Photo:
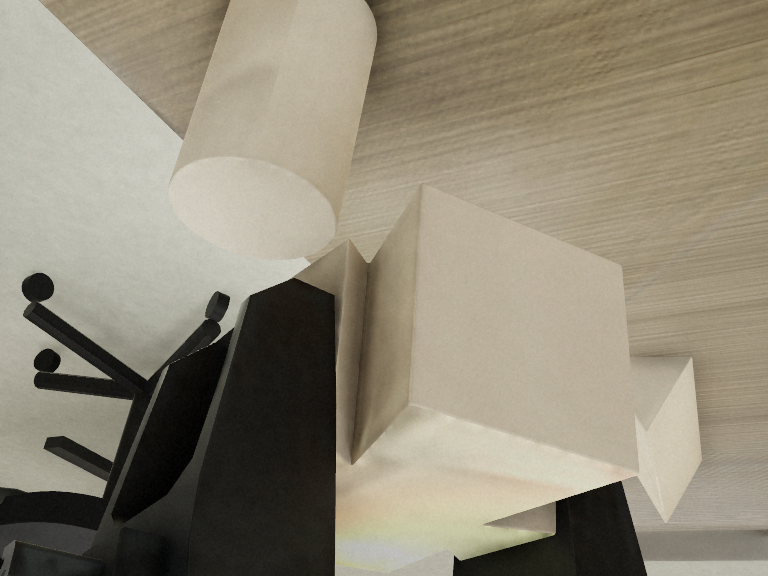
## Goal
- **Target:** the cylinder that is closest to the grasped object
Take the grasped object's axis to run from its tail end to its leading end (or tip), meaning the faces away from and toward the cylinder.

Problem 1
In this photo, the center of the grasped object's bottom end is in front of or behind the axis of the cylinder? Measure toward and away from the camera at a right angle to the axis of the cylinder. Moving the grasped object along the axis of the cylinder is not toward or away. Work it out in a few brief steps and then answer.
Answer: Leading end at (412, 324), cylinder at (252, 213)
Gap along the axis ≈ 20.2 mm
Pushed straight on, it lands at (428, 217)
Its miss has a component of 33.6 px toward the viewer
Scale that way ≈ 3.39 px/mm
Offset = 33.6 / 3.39 = 9.9 mm
=> in front
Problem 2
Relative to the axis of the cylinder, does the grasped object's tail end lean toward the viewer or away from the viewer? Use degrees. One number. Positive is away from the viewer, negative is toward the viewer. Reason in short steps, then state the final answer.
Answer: Leading end at (412, 324)
20 mm back along its center line: (405, 447)
If it were straight, that would be at (394, 446)
The difference has a component of 1.5 px toward the viewer
At about 2.71 px/mm, that's 1.5 / 2.71 = 0.6 mm
Its tail end leans asin(0.6 / 20) = 2° that way, so its leading end points away from the viewer
=> -2
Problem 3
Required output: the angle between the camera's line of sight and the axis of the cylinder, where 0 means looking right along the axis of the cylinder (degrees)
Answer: 57°
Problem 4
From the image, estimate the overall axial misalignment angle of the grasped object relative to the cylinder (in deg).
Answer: 5°
